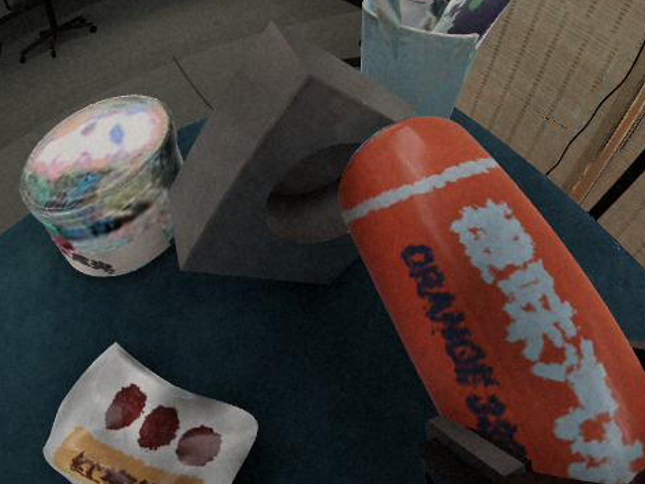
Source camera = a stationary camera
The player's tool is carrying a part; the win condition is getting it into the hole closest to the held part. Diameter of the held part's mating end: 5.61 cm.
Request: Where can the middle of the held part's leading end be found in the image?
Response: [401, 169]

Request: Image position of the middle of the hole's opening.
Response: [332, 198]

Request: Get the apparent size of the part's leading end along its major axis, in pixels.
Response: 134 px

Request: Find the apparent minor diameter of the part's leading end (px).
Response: 83 px

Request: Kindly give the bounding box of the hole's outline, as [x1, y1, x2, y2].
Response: [265, 143, 395, 243]

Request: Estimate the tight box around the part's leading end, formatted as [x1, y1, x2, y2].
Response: [338, 114, 459, 215]

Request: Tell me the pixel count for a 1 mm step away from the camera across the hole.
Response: 1.5

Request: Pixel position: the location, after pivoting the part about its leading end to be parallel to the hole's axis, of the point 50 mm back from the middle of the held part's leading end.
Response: [474, 278]

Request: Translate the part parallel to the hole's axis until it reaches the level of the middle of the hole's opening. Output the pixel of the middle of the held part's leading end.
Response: [387, 148]

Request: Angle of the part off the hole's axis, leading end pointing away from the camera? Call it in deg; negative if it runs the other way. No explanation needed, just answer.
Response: 0.7

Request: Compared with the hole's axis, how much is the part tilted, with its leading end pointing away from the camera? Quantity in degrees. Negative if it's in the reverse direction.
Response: 0.7

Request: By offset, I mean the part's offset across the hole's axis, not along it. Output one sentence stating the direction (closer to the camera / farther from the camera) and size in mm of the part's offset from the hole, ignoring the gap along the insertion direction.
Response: The part is 9.2 mm closer to the camera.

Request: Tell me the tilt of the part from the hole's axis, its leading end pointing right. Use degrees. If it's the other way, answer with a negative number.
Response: 0.4

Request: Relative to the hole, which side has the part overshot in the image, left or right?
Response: Right

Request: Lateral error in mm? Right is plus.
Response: 28.7 mm
